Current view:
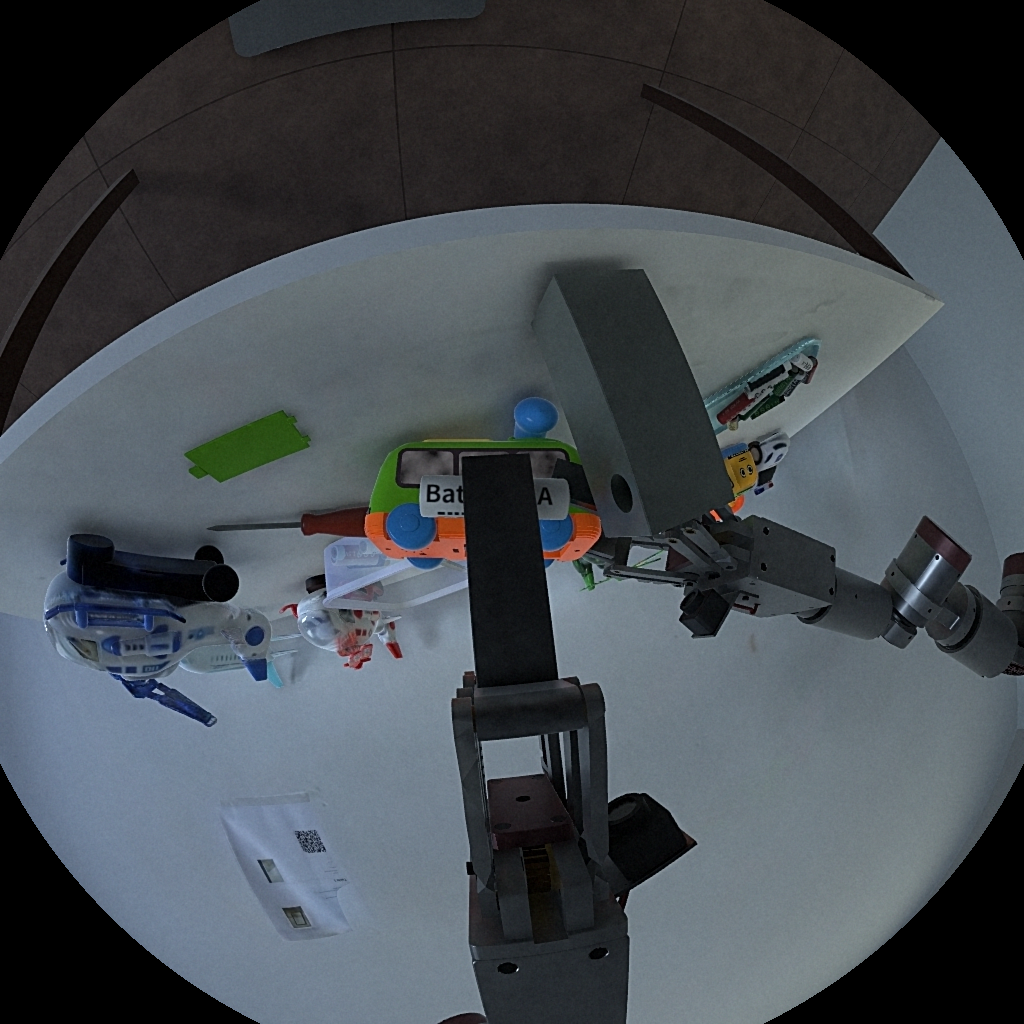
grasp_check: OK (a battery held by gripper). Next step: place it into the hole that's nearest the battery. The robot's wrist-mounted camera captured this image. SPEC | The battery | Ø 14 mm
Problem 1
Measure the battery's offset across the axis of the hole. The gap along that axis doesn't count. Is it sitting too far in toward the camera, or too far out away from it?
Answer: Too far in toward the camera

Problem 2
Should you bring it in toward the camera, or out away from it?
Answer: Out away from it

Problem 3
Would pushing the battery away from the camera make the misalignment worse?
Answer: No

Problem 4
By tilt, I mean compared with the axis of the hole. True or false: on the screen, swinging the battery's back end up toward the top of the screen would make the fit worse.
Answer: True

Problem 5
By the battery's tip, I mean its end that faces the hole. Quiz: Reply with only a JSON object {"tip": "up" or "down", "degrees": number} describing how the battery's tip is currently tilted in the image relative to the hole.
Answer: {"tip": "down", "degrees": 19}

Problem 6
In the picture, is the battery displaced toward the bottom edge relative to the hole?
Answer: No

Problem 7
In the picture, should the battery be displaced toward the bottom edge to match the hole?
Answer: Yes

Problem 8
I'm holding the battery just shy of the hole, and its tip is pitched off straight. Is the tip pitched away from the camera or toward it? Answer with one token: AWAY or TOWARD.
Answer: TOWARD

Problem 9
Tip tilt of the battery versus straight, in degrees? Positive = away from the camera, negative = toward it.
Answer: -5°

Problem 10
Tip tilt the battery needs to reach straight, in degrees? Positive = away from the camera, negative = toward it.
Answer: +5°
